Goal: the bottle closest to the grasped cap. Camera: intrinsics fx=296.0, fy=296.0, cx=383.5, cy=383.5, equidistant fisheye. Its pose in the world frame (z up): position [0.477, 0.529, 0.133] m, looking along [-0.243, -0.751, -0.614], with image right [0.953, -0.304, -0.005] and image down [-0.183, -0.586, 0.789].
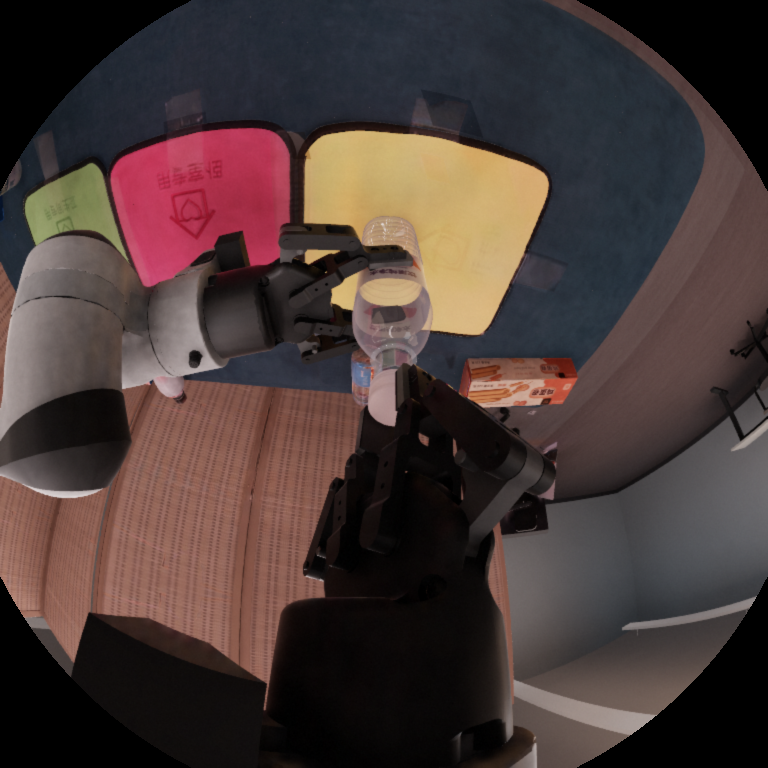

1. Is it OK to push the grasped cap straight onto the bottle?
Not yet. Swing the grasped cap's back end 16 degrees to the far side, pivoting on its leading end. Then guide it straight on.
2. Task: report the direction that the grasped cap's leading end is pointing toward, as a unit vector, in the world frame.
[-0.05, -0.28, -0.96]
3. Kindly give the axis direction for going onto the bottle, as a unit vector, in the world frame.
[0.00, 0.00, -1.00]
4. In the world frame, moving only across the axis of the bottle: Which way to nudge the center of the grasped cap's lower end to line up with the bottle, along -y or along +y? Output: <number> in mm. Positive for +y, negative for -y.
-0.1
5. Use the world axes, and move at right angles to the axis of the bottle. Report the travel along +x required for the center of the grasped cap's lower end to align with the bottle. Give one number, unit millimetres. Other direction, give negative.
-0.4
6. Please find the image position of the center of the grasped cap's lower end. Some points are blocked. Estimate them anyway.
[394, 390]
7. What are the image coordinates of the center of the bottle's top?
[394, 378]
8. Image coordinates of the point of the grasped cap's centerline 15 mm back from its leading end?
[394, 405]
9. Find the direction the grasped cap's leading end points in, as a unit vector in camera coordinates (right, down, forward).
[0.04, -0.58, 0.81]
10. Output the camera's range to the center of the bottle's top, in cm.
19.2 cm
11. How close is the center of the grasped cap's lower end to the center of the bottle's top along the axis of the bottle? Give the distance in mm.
9.8 mm
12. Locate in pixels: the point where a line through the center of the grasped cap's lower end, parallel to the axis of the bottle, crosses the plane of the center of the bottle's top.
[394, 377]
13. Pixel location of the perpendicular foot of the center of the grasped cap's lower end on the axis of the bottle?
[394, 390]
